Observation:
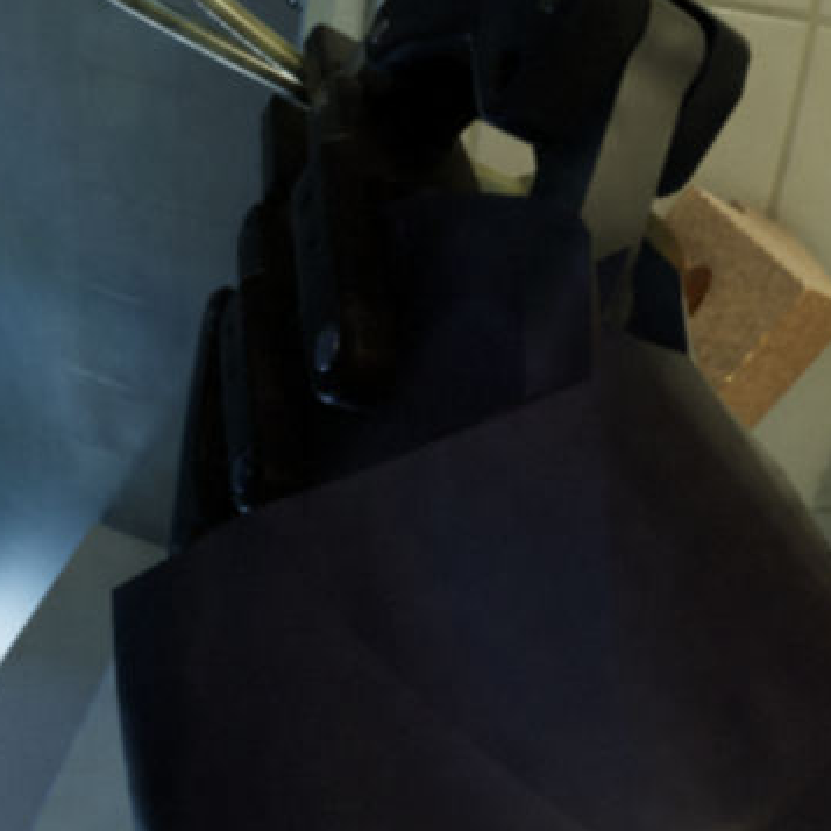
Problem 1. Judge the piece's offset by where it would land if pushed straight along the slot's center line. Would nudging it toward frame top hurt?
Yes
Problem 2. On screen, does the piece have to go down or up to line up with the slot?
Down
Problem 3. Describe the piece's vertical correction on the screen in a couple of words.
Move it down
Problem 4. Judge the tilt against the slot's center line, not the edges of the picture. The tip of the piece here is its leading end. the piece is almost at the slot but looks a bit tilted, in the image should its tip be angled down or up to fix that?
its tip should be angled up.
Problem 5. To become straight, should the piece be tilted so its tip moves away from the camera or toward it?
It should be tilted so its tip moves away from the camera.
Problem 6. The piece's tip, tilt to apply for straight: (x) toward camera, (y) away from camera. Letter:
y
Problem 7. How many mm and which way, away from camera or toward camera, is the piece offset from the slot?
4 mm toward the camera.
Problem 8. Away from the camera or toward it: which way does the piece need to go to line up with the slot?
away
